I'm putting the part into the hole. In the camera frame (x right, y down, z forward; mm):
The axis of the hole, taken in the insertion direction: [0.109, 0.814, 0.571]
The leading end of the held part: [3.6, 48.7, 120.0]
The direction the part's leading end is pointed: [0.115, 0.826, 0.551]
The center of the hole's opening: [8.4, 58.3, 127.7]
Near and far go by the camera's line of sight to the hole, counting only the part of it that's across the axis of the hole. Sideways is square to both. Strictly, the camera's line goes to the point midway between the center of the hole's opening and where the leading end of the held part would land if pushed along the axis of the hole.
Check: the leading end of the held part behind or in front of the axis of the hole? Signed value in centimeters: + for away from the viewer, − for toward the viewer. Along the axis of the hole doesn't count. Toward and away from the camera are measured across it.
0.0
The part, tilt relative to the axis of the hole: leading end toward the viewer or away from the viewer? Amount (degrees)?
1° toward
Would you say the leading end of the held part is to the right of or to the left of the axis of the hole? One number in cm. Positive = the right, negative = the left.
-0.4
